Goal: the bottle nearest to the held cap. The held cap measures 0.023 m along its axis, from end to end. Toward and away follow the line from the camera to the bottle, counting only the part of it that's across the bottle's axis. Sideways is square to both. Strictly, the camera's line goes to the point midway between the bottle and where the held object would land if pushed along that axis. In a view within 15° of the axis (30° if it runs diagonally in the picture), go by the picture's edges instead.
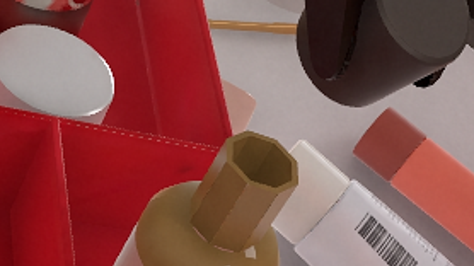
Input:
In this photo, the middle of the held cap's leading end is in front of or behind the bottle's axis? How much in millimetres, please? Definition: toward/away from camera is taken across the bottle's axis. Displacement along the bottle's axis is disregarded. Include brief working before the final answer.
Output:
Bottom at [341, 52], bottle at [262, 161]
Gap along the axis ≈ 36.7 mm
Pushed straight on, it lands at [258, 182]
Its miss has a component of 20.7 px toward the viewer
Scale that way ≈ 3.06 px/mm
Offset = 20.7 / 3.06 = 6.8 mm
=> In front, 6.8 mm
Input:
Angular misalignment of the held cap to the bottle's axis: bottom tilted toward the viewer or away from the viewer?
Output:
Away
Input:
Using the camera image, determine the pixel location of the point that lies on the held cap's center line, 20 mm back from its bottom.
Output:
[413, 10]
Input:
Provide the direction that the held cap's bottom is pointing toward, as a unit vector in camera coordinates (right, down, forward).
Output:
[-0.52, 0.24, 0.82]
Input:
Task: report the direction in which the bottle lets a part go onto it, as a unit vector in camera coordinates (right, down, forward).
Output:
[-0.38, 0.62, 0.68]
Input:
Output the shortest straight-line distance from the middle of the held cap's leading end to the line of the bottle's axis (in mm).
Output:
7.0 mm
